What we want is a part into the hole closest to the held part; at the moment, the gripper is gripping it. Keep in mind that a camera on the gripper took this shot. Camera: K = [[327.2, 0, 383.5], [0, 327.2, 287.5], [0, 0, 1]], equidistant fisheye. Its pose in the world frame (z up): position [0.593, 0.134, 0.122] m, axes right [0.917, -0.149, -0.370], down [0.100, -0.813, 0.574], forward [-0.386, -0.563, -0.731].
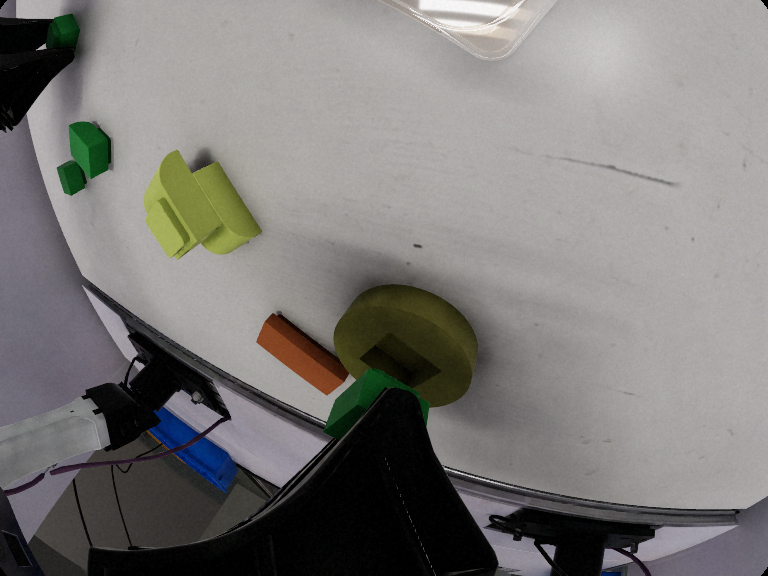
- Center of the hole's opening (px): [398, 365]
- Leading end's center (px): [382, 393]
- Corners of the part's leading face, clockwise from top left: [345, 391], [373, 365], [423, 394], [390, 416]
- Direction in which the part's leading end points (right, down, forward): [0.19, -0.54, 0.82]
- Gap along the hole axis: 22.1 mm
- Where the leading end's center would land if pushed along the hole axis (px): [399, 359]

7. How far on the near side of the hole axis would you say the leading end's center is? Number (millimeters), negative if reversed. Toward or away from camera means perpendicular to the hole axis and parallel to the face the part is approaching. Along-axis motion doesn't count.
+4.7

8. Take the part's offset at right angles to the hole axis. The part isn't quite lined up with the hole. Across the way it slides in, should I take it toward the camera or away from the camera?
away

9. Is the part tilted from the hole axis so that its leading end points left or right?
Left

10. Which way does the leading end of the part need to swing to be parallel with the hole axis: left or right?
Right

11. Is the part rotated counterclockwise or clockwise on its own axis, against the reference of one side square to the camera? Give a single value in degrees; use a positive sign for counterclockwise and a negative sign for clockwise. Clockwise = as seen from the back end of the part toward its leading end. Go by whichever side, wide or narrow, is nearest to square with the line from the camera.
-24

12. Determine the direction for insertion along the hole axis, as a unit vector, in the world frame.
[0.00, 0.00, -1.00]

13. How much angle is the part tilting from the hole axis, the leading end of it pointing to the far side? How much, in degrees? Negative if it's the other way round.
+7

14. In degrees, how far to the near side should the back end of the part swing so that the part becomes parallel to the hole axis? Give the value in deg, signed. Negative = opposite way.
-7

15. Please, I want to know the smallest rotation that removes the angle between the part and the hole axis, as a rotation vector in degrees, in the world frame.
[3, -11, 0]
